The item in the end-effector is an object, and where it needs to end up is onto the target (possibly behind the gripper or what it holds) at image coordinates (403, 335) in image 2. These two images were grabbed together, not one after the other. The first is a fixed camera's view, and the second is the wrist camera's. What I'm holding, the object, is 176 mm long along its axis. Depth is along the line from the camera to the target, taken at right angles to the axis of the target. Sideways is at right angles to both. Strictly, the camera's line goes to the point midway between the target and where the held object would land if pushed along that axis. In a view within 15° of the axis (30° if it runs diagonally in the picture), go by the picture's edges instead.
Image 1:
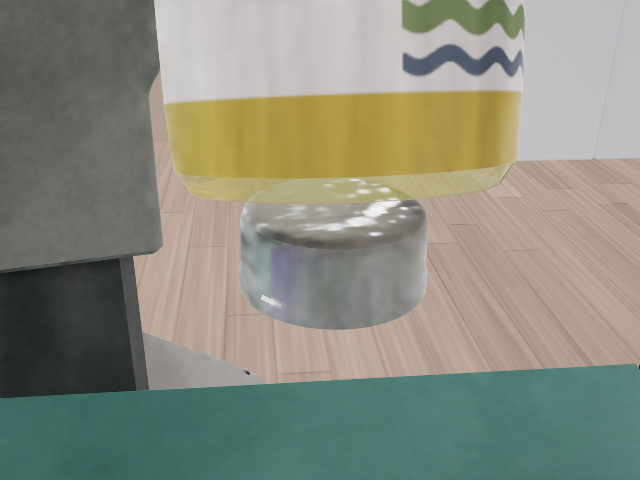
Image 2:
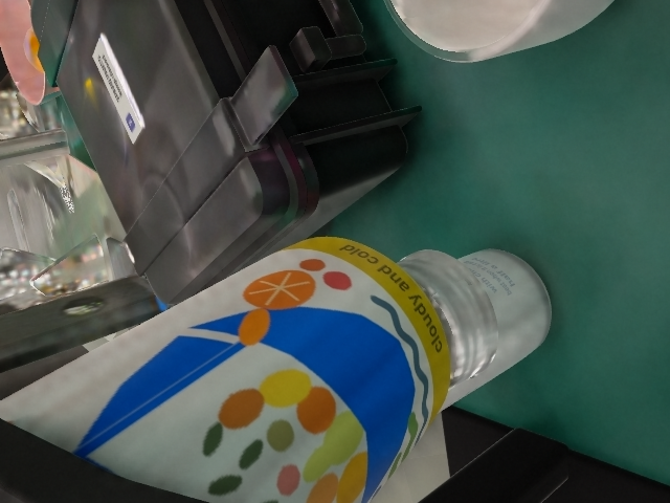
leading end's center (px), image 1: (344, 183)
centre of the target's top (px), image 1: (334, 206)
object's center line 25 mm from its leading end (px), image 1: (340, 47)
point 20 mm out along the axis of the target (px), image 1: (336, 113)
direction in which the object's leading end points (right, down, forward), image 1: [0.03, 0.98, 0.18]
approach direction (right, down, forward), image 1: [-0.01, 0.90, 0.43]
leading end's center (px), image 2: (356, 334)
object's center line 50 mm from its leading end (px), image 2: (243, 429)
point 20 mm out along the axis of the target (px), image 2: (352, 362)
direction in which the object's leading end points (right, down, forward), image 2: [0.56, -0.35, 0.75]
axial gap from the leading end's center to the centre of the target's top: 9.0 mm
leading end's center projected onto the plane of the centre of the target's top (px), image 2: (378, 322)
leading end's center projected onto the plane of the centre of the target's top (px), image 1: (343, 226)

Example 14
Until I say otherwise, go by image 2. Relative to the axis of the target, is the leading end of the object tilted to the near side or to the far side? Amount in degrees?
far side, 12 degrees

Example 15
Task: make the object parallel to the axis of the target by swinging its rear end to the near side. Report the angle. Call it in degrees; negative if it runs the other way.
-12

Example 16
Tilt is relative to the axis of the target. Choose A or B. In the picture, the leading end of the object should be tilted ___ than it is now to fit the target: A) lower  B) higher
A

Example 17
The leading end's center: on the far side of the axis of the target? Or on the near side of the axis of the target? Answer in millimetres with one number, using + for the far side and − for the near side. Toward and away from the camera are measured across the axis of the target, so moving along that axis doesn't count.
7.8

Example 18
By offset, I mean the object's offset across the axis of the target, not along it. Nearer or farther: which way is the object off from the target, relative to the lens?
Farther

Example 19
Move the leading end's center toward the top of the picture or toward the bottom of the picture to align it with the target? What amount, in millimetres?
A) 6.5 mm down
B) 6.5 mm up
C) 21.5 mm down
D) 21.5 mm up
A

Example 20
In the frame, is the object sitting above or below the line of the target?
Above

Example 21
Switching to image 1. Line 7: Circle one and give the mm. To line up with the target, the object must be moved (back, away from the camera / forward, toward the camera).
Back, away from the camera, 10.0 mm

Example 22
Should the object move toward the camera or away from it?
away

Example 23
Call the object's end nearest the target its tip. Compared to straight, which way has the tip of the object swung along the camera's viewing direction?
Toward the camera

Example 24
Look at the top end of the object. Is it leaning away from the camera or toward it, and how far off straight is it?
Away from the camera, 15 degrees
